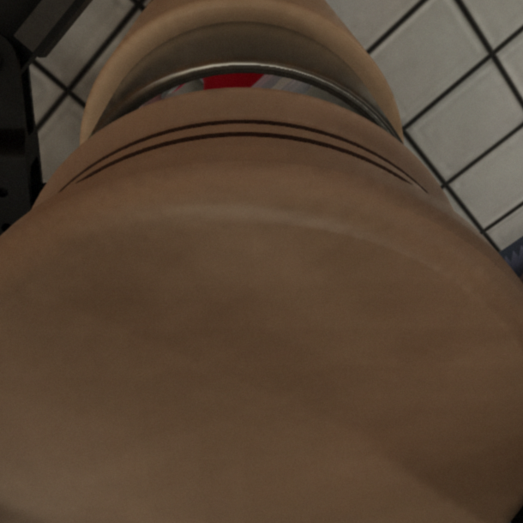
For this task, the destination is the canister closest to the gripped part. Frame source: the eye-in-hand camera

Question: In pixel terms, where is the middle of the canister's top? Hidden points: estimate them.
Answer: (249, 244)
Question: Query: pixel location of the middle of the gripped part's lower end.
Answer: (249, 315)
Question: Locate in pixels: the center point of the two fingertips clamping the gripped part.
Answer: (249, 358)
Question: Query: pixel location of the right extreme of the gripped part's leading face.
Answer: (462, 307)
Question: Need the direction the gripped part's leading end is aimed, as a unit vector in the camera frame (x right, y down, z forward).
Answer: [-0.06, -0.54, 0.84]
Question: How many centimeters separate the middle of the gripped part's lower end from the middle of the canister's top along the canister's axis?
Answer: 1.29 cm
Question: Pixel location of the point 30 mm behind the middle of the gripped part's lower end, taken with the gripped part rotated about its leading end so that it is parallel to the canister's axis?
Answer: (256, 494)
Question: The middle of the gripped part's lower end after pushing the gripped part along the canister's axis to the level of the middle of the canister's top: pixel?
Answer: (247, 267)
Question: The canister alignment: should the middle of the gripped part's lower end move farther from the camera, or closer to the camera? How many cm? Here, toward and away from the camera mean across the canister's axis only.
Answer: closer, 0.44 cm
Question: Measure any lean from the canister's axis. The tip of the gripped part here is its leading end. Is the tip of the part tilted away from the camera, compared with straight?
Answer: Yes
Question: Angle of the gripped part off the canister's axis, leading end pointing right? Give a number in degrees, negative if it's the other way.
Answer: 1
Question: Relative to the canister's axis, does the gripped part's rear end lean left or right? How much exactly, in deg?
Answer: left, 1 deg
